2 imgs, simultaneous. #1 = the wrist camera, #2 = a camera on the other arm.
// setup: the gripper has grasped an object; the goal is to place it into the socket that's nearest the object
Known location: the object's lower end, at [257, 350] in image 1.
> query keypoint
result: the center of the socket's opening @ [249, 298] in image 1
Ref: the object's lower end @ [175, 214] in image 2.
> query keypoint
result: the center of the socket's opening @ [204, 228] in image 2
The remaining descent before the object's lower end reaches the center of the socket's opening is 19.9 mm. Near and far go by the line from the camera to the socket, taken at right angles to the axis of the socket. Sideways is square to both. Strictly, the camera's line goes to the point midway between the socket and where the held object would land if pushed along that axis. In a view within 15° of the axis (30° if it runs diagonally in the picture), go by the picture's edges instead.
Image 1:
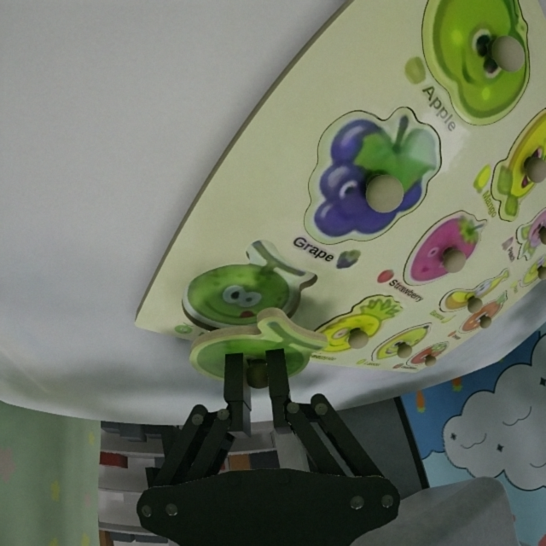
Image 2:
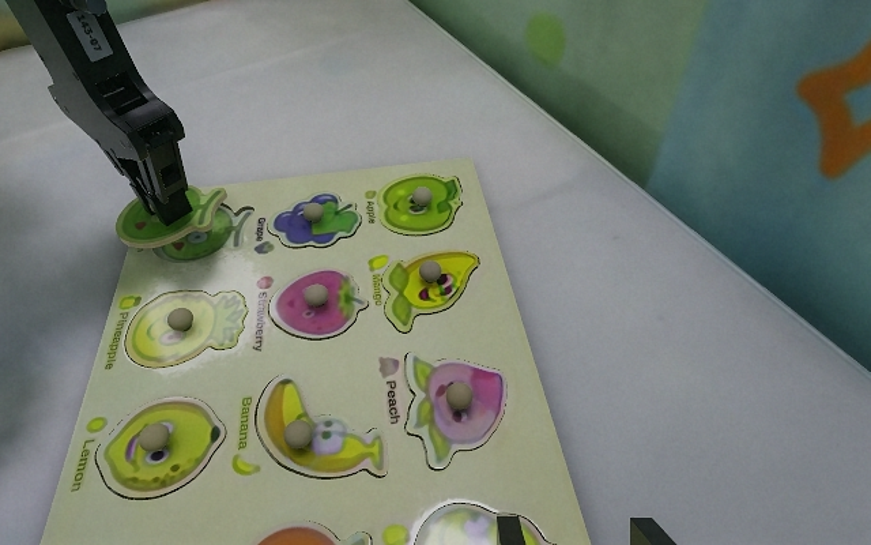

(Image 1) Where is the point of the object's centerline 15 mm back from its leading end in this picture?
[258, 382]
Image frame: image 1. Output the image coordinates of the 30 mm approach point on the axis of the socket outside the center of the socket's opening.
[258, 360]
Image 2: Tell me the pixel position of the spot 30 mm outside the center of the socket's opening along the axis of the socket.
[186, 192]
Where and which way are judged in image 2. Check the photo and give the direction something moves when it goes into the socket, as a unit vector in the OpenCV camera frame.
[0.02, 0.65, 0.76]
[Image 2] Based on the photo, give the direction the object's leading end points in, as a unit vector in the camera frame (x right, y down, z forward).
[0.08, 0.70, 0.71]
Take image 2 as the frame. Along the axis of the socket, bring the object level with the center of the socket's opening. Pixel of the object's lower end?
[187, 238]
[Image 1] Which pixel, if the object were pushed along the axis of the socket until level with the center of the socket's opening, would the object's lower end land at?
[251, 313]
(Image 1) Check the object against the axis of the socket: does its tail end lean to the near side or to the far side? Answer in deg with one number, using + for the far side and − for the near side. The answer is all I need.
-1
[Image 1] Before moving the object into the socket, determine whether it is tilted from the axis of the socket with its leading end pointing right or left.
right
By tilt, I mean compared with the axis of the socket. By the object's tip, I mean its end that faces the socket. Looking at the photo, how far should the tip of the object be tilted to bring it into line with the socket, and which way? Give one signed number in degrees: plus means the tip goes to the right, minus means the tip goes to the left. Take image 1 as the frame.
-5°
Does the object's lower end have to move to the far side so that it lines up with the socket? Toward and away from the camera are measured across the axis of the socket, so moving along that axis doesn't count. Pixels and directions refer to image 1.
no
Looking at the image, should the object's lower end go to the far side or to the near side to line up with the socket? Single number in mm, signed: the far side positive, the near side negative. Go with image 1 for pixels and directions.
-11.9
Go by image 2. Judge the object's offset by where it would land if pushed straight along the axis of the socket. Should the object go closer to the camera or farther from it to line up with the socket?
Farther
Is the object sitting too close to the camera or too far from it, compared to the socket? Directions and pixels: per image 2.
Too close
